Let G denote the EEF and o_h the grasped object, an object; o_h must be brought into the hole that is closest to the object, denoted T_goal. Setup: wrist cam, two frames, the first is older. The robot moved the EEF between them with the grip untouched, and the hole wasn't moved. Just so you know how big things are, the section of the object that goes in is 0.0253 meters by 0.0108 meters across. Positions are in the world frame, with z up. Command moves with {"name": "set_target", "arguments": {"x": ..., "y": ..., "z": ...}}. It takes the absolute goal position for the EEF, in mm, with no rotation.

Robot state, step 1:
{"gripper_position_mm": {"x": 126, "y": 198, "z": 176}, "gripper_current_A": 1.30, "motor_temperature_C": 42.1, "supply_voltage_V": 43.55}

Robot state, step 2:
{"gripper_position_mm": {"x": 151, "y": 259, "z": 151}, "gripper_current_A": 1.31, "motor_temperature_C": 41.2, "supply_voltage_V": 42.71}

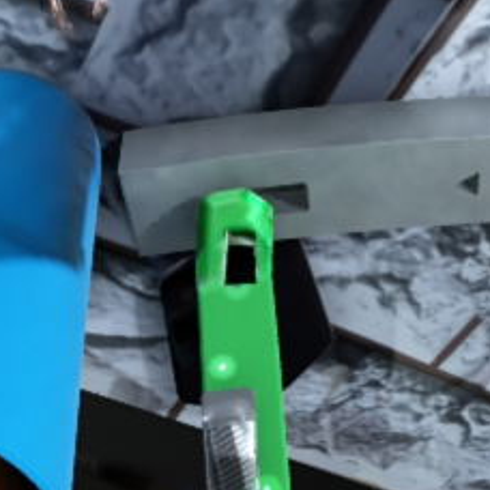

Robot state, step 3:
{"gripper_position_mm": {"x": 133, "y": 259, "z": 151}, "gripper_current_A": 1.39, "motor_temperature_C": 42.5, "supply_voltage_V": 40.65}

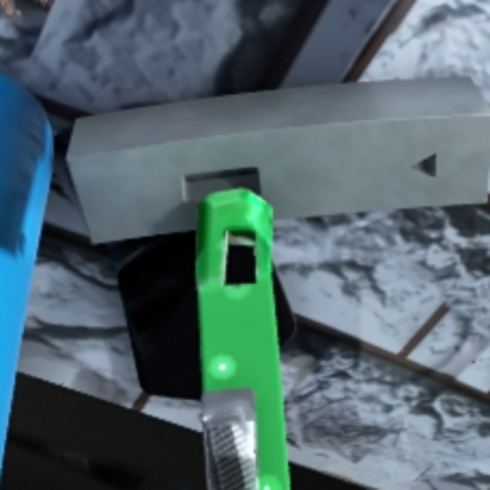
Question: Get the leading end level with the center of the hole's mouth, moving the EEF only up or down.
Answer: {"name": "set_target", "arguments": {"x": 133, "y": 259, "z": 148}}
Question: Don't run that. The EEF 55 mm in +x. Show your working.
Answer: Now at {"x": 133, "y": 259, "z": 151}
Move by {"x": 55, "y": 0, "z": 0}
x: 133 + 55 = 188
y: 259 + 0 = 259
z: 151 + 0 = 151
Answer: {"name": "set_target", "arguments": {"x": 188, "y": 259, "z": 151}}
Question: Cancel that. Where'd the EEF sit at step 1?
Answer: {"x": 126, "y": 198, "z": 176}
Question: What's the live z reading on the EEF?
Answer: 151
